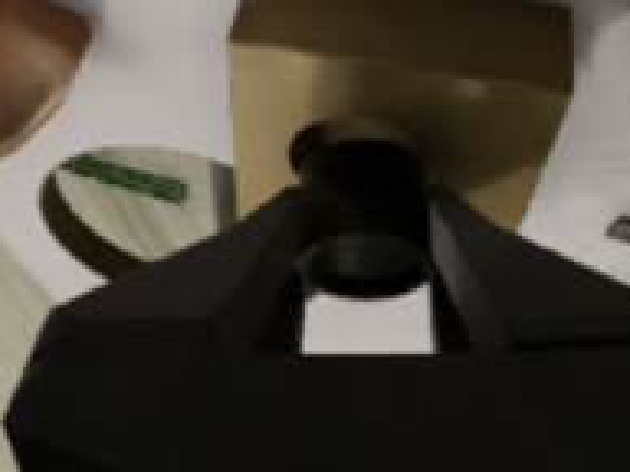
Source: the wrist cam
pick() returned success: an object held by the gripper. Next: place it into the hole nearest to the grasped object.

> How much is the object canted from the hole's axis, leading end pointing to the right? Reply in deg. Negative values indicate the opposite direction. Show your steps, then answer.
Leading end at (365, 177)
10 mm back along its center line: (365, 224)
If it were straight, that would be at (358, 223)
The difference has a component of 7.5 px to the right
At about 5.71 px/mm, that's 7.5 / 5.71 = 1.3 mm
Its back end leans asin(1.3 / 10) = 7° that way, so its leading end points to the left
Answer: -7
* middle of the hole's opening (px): (358, 163)
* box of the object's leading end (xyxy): [299, 137, 431, 213]
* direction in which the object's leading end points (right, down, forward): [0.00, -0.81, 0.59]
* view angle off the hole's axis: 54°
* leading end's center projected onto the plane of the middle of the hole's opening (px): (367, 166)
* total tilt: 8°
